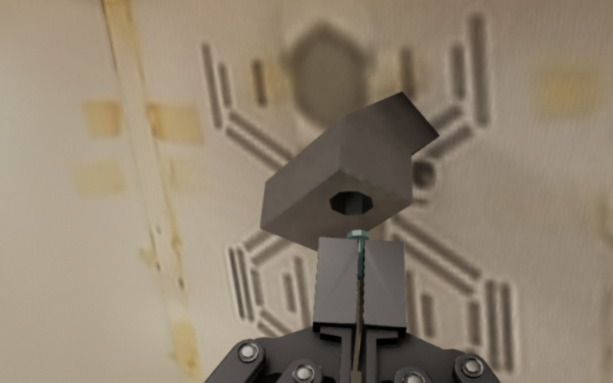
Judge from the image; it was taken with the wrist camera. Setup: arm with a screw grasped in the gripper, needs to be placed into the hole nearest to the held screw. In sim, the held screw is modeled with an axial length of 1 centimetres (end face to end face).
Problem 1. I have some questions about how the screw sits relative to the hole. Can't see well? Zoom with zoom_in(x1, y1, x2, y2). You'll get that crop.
zoom_in(270, 160, 430, 320)
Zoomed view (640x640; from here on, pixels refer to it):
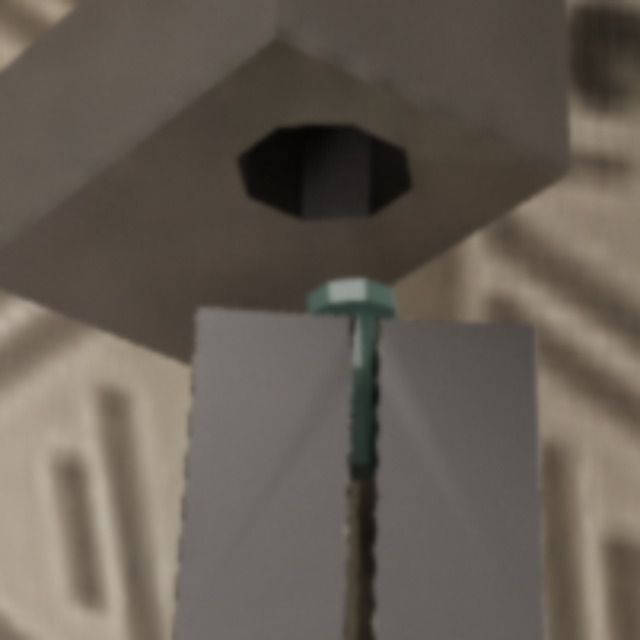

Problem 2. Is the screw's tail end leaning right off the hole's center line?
yes

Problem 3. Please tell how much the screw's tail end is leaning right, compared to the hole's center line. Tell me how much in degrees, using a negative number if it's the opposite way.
4

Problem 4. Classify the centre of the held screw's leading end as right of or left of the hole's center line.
right

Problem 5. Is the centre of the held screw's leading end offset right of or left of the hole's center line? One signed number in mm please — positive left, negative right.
-1.6

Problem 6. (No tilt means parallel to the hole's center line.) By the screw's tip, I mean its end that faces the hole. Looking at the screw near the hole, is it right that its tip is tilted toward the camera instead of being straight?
Yes

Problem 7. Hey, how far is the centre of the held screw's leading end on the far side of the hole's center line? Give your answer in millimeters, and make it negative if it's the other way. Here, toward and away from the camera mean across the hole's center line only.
0.2
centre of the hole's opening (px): (324, 173)
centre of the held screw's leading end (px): (351, 291)
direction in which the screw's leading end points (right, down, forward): [0.00, -0.87, 0.50]
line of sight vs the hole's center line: 56°
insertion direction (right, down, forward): [0.07, -0.82, 0.56]
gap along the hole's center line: 7.2 mm
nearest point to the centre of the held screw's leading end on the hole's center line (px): (320, 288)
